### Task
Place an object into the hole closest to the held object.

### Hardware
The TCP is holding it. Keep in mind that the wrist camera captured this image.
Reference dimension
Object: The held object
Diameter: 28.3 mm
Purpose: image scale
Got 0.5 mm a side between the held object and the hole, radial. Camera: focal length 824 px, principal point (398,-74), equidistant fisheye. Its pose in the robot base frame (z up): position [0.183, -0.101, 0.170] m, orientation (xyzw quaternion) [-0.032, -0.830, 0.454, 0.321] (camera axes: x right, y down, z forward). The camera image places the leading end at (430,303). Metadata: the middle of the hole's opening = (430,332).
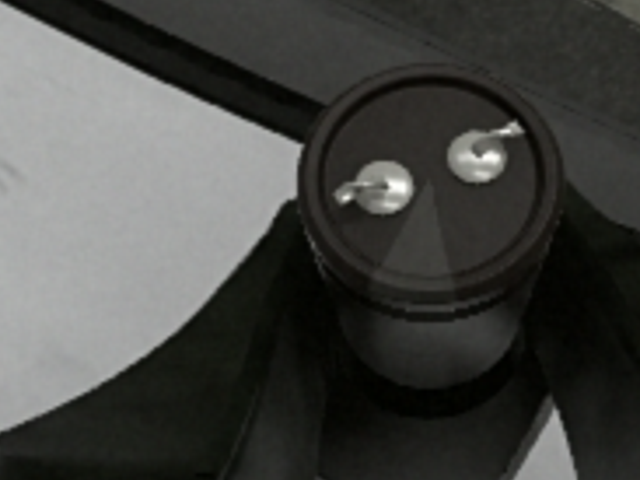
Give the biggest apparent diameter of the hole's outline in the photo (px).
188 px

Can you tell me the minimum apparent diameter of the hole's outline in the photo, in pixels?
166 px

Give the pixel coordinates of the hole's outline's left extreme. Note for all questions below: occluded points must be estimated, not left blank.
(335,336)

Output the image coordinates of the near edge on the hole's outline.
(435,419)

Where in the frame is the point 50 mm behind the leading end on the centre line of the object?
(430,168)

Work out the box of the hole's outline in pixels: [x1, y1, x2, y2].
[336, 251, 524, 419]

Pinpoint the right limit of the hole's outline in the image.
(524,323)

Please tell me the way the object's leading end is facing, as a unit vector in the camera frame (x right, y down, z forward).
[0.03, 0.67, 0.74]

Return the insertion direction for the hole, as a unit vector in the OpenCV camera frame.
[0.06, 0.78, 0.63]

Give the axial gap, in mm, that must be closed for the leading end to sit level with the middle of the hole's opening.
2.5 mm

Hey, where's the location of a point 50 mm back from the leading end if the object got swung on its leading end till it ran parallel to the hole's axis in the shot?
(417,108)

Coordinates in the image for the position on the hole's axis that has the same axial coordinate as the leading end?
(429,325)

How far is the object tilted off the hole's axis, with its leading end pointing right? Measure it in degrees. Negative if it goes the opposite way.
-1.1

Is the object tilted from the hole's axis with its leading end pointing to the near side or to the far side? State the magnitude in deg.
Far side, 8.7°

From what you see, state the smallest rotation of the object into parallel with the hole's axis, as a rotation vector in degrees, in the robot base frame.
[7, -2, -5]

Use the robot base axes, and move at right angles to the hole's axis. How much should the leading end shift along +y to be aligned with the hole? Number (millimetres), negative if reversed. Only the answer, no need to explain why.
3.7

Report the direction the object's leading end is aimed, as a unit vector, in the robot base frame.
[-0.60, -0.14, -0.79]

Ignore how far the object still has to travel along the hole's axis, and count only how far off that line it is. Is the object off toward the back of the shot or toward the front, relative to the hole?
Toward the back

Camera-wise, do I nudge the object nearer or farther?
nearer
